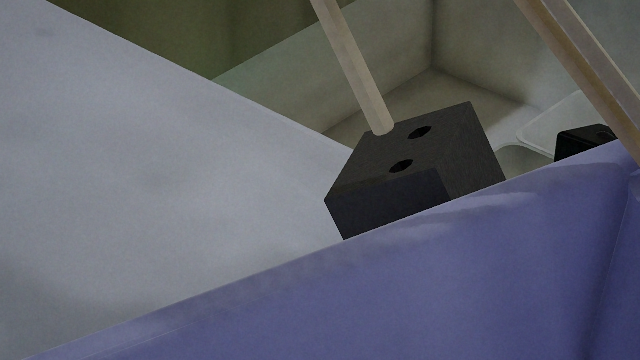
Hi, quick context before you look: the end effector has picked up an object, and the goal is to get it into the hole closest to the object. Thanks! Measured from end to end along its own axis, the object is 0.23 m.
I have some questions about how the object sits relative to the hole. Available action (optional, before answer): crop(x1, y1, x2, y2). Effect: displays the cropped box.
crop(290, 0, 490, 200)
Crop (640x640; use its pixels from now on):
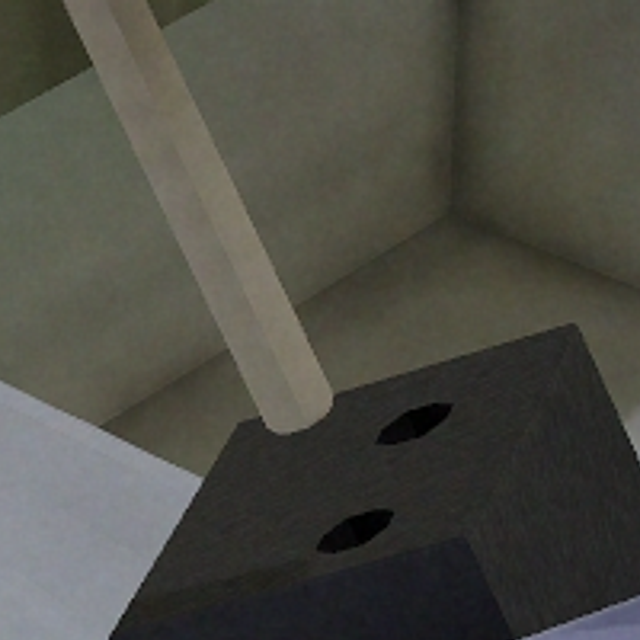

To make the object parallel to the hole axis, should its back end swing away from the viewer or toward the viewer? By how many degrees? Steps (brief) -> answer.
If it were straight, the object would be seen about 71° from end-on
It's seen about 75° from end-on
Its back end leans 75 - 71 = 4° away from the viewer, so its leading end points toward the viewer
Answer: 4 degrees toward

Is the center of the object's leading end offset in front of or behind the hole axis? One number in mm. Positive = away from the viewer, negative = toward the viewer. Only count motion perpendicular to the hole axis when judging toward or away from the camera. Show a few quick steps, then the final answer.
Leading end at [304, 420], hole at [355, 531]
Gap along the axis ≈ 13.1 mm
Pushed straight in, it lands at [366, 549]
Its miss has a component of 20.9 px toward the viewer
Scale that way ≈ 4.02 px/mm
Offset = 20.9 / 4.02 = 5.2 mm
Answer: -5.2

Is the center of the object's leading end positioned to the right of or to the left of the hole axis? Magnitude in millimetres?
0.2 mm right
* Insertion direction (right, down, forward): [0.42, 0.84, 0.34]
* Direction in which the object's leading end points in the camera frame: [0.43, 0.87, 0.26]
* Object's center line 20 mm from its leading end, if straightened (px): [208, 221]
